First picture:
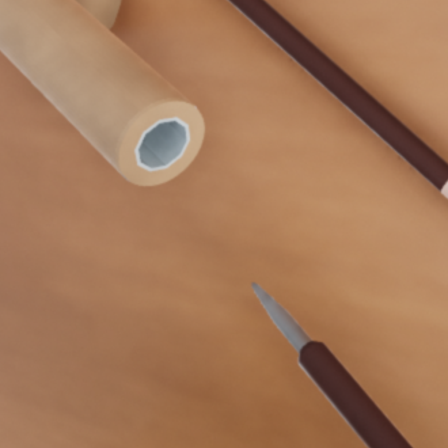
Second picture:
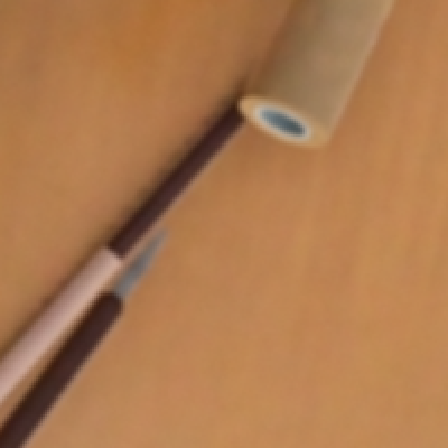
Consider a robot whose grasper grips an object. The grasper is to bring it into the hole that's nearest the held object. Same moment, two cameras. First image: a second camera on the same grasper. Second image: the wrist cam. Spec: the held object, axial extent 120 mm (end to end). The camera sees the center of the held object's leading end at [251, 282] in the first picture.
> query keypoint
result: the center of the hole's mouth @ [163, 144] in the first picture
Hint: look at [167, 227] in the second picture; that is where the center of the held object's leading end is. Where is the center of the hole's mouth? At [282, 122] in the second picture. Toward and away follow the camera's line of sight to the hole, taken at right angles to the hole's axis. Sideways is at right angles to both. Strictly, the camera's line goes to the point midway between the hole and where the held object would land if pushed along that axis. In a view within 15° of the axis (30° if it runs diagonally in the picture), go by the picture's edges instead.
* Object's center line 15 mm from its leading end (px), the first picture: [327, 372]
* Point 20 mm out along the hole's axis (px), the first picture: [255, 232]
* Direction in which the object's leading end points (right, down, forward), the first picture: [-0.64, -0.69, 0.35]
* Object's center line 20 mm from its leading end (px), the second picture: [72, 354]
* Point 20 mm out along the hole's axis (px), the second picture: [219, 252]
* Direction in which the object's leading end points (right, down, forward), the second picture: [0.58, -0.76, 0.28]
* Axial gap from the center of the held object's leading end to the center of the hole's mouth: 21 mm
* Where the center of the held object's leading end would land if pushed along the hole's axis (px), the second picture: [234, 93]
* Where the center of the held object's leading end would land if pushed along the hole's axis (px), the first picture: [161, 191]
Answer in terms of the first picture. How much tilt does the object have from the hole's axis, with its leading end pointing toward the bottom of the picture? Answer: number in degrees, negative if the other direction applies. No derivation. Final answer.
-4.7
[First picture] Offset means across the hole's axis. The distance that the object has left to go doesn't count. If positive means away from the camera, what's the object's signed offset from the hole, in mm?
+6 mm
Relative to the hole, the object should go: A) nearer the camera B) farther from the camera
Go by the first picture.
A
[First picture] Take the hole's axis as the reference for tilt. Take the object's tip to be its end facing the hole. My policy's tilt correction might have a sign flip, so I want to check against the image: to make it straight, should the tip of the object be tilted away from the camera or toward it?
The tip should be tilted away from the camera.
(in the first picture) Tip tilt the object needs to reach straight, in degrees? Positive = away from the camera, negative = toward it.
+8.6°
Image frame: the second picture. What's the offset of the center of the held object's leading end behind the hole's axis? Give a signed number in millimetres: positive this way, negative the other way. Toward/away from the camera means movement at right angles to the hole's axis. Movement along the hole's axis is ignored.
-2
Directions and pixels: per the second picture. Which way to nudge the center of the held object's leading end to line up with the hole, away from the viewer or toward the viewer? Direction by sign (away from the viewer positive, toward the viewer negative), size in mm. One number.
2
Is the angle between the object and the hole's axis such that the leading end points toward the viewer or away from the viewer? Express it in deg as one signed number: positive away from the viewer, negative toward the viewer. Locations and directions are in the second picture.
1.5
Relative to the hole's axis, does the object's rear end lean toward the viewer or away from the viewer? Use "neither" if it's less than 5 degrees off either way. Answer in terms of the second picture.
neither
